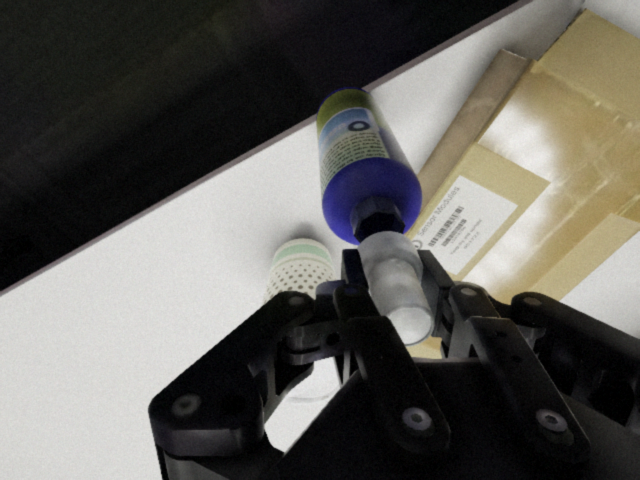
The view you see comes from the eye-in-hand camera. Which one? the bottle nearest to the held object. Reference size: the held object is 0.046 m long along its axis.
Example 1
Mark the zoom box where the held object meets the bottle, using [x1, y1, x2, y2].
[260, 150, 510, 400]
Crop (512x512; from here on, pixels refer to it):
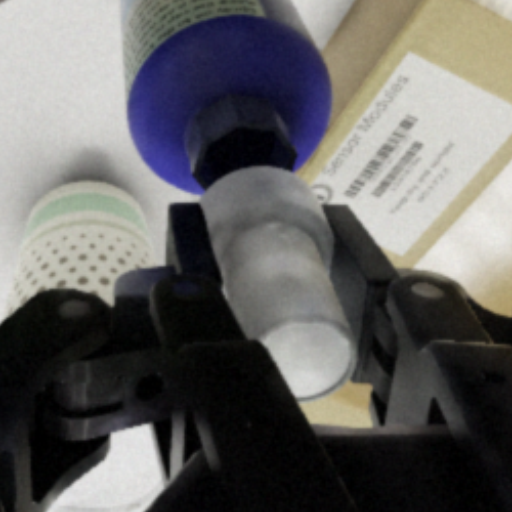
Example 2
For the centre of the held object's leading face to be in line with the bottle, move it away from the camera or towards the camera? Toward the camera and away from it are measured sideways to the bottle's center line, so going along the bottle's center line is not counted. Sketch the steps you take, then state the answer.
Leading end at (255, 224), bottle at (245, 165)
Gap along the axis ≈ 8.7 mm
Pushed straight on, it lands at (249, 200)
Its miss has a component of 34.4 px away from the camera
Scale that way ≈ 3.51 px/mm
Offset = 34.4 / 3.51 = 9.8 mm
=> towards
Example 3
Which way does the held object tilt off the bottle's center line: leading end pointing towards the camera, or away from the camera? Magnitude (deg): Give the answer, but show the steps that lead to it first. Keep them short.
Leading end at (255, 224)
30 mm back along its center line: (283, 306)
If it were straight, that would be at (284, 324)
The difference has a component of 16.1 px towards the camera
At about 3.68 px/mm, that's 16.1 / 3.68 = 4.4 mm
Its tail end leans asin(4.4 / 30) = 8° that way, so its leading end points away from the camera
=> away, 8°
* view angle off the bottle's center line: 36°
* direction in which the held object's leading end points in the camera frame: [-0.02, -0.46, 0.89]
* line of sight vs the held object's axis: 32°
